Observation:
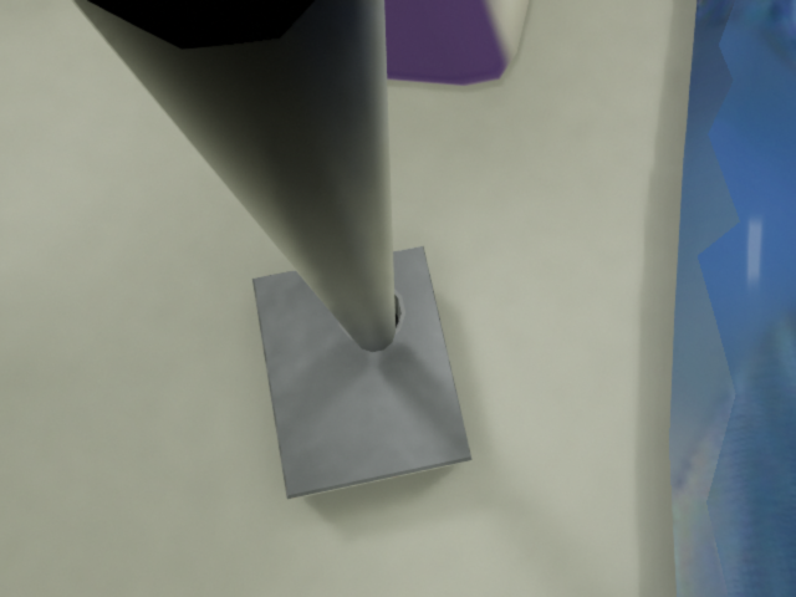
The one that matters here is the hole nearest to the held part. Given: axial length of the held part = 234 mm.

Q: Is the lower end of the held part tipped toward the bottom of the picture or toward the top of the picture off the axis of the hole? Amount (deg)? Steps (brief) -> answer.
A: Lower end at (373, 330)
50 mm back along its center line: (360, 295)
If it were straight, that would be at (365, 246)
The difference has a component of 47.5 px toward the bottom of the picture
At about 7.43 px/mm, that's 47.5 / 7.43 = 6.4 mm
Its top leans asin(6.4 / 50) = 7° that way, so its lower end points toward the top of the picture
Answer: Up, 7°

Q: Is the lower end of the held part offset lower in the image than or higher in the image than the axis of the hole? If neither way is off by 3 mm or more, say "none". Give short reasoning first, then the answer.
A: Lower end at (373, 330), hole at (370, 311)
Gap along the axis ≈ 11.4 mm
Pushed straight in, it lands at (374, 341)
Its miss has a component of 30.3 px toward the bottom of the picture
Scale that way ≈ 4.51 px/mm
Offset = 30.3 / 4.51 = 6.7 mm
Answer: Lower

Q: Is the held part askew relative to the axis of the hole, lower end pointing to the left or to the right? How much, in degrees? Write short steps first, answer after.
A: Lower end at (373, 330)
50 mm back along its center line: (360, 295)
If it were straight, that would be at (365, 246)
The difference has a component of 5.1 px to the left
At about 7.78 px/mm, that's 5.1 / 7.78 = 0.7 mm
Its top leans asin(0.7 / 50) = 1° that way, so its lower end points to the right
Answer: Right, 1°
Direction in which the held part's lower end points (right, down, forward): [0.00, 0.14, 0.99]
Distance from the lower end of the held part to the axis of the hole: 6.8 mm
